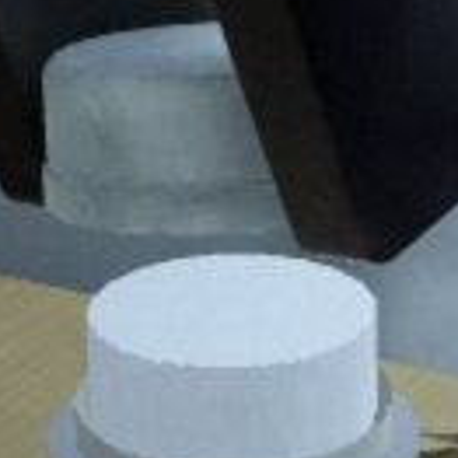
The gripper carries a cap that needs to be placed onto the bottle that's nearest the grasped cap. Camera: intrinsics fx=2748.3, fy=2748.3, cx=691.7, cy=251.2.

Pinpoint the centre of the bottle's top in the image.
(233, 306)
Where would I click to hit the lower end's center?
(232, 194)
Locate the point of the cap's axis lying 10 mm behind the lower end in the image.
(224, 66)
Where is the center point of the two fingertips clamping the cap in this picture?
(262, 169)
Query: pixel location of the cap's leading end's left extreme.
(45, 204)
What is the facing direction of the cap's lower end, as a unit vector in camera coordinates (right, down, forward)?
[0.02, 0.97, 0.24]
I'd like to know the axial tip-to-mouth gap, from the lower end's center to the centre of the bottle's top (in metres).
0.0087
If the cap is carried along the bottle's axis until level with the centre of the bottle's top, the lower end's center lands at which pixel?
(234, 297)
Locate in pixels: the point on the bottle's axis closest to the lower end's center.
(231, 202)
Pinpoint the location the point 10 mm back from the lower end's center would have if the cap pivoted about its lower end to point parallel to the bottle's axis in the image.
(229, 71)
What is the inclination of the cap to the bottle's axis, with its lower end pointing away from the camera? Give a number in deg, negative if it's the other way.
-9
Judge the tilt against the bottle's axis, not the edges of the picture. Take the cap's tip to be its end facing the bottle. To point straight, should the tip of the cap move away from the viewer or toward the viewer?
away
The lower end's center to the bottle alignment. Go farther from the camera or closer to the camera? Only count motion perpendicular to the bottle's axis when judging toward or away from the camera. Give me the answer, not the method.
closer
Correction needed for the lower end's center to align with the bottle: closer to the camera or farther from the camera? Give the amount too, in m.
0.0018 m closer
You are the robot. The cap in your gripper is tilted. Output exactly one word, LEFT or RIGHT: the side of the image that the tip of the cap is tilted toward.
RIGHT
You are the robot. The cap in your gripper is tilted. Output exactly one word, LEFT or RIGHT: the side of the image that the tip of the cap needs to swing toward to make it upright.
LEFT
